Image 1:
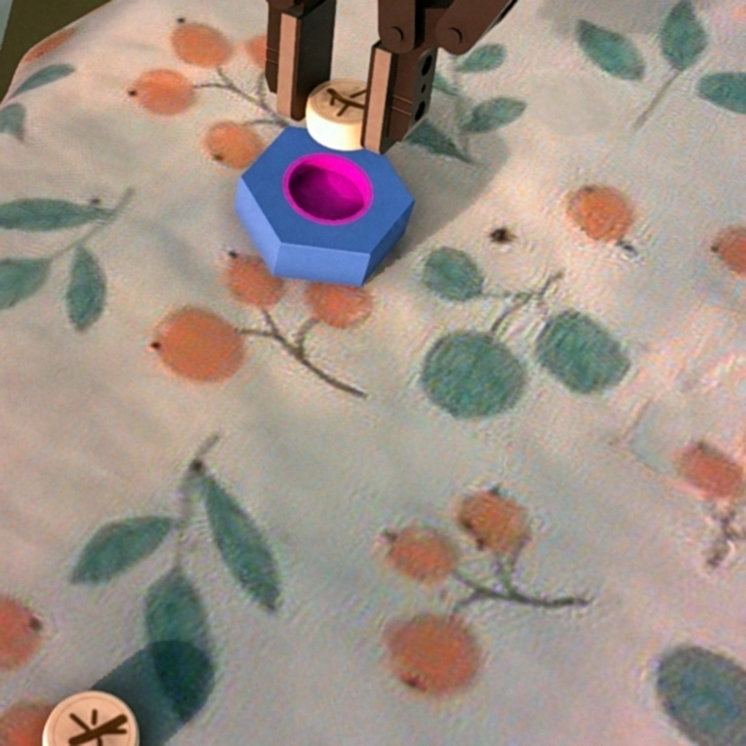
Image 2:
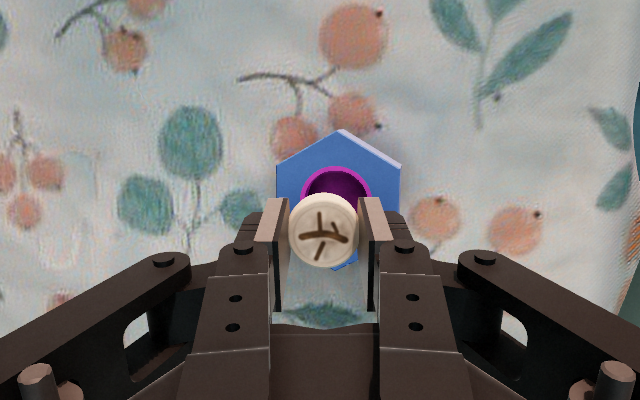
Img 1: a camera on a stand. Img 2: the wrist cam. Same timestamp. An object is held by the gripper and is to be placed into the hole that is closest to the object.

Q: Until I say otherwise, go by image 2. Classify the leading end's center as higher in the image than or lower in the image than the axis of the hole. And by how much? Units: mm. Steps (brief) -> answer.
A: Leading end at [323, 225], hole at [335, 202]
Gap along the axis ≈ 26.8 mm
Pushed straight in, it lands at [336, 211]
Its miss has a component of 8.5 px toward the bottom of the picture
Scale that way ≈ 2.41 px/mm
Offset = 8.5 / 2.41 = 3.5 mm
Answer: 3.5 mm lower
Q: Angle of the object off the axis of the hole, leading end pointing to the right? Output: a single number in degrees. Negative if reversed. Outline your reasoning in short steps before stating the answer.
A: Leading end at [323, 225]
10 mm back along its center line: [323, 234]
If it were straight, that would be at [317, 232]
The difference has a component of 5.8 px to the right
At about 2.95 px/mm, that's 5.8 / 2.95 = 2.0 mm
Its back end leans asin(2.0 / 10) = 12° that way, so its leading end points to the left
Answer: -12
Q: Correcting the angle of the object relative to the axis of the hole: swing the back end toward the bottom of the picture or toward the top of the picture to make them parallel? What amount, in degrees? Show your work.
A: Leading end at [323, 225]
10 mm back along its center line: [323, 234]
If it were straight, that would be at [317, 232]
The difference has a component of 2.4 px toward the bottom of the picture
At about 2.93 px/mm, that's 2.4 / 2.93 = 0.8 mm
Its back end leans asin(0.8 / 10) = 5° that way, so its leading end points toward the top of the picture
Answer: 5 degrees up
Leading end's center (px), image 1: [345, 126]
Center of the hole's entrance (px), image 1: [328, 188]
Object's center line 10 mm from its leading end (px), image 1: [347, 101]
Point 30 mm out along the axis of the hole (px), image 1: [343, 127]
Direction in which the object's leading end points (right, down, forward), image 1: [-0.05, 0.68, 0.73]
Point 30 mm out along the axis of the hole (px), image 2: [320, 217]
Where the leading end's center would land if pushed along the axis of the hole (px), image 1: [332, 181]
